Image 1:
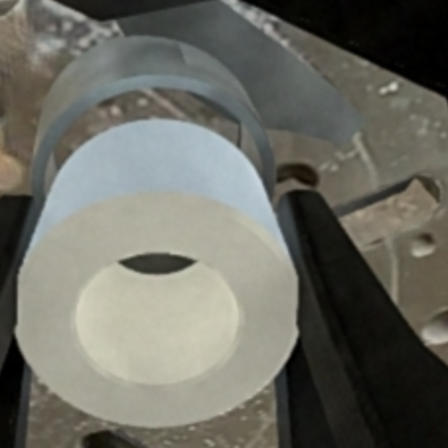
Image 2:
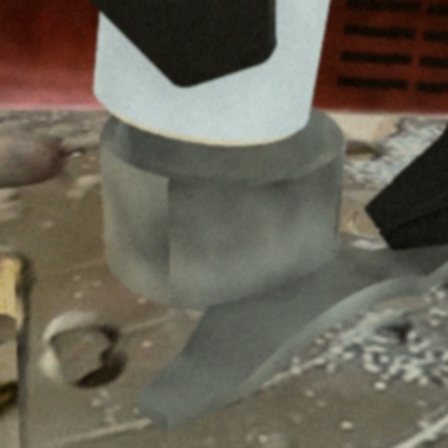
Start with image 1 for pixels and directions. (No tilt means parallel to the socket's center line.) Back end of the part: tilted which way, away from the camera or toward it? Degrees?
Toward the camera, 7°
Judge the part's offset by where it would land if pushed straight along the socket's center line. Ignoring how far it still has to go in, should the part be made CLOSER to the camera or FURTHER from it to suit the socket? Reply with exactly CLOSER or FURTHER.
CLOSER
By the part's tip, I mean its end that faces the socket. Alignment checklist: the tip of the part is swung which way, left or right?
right
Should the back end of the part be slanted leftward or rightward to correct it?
It should be slanted rightward.
